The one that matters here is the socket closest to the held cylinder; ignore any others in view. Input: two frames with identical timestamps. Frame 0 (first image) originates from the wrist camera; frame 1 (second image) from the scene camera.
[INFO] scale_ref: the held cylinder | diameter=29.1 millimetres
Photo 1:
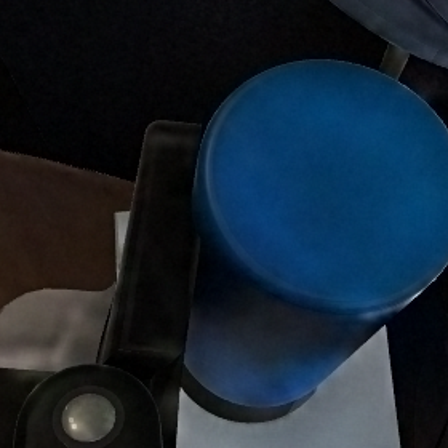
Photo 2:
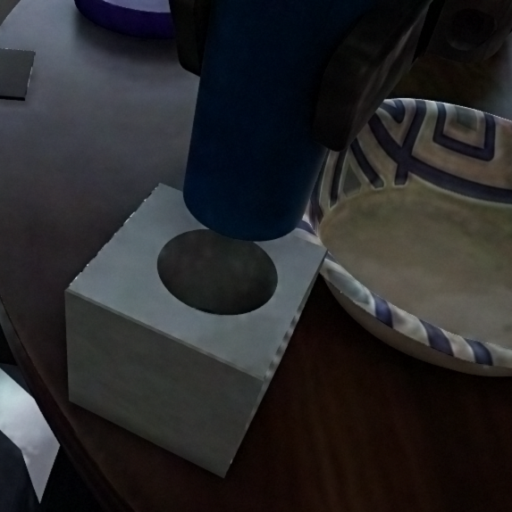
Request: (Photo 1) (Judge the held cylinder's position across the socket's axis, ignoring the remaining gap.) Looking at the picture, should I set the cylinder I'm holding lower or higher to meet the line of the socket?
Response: higher
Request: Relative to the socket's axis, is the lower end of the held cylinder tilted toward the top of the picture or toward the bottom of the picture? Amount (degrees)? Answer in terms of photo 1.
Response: Down, 0.7°
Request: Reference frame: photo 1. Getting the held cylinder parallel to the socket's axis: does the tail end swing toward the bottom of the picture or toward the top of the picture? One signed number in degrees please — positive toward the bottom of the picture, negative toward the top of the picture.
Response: 0.7
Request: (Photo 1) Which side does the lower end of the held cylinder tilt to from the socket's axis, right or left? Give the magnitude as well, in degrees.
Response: Right, 0.2°
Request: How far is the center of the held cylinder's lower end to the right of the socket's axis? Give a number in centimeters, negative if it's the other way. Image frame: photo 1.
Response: -0.13
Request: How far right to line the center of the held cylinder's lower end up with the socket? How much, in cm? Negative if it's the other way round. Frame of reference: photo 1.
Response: 0.13
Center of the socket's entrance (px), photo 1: (250, 336)
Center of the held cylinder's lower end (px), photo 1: (258, 320)
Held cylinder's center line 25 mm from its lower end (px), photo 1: (283, 275)
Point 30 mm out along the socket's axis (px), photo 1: (274, 295)
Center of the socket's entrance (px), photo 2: (217, 269)
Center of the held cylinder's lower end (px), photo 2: (242, 202)
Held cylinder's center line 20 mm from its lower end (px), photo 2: (262, 126)
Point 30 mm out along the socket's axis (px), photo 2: (240, 174)
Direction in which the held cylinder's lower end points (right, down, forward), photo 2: [-0.09, 0.61, 0.79]
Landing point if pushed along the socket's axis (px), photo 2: (226, 267)
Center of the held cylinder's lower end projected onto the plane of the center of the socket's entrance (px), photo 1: (242, 347)
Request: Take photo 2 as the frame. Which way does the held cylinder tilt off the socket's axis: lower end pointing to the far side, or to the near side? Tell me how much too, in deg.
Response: Far side, 0.7°
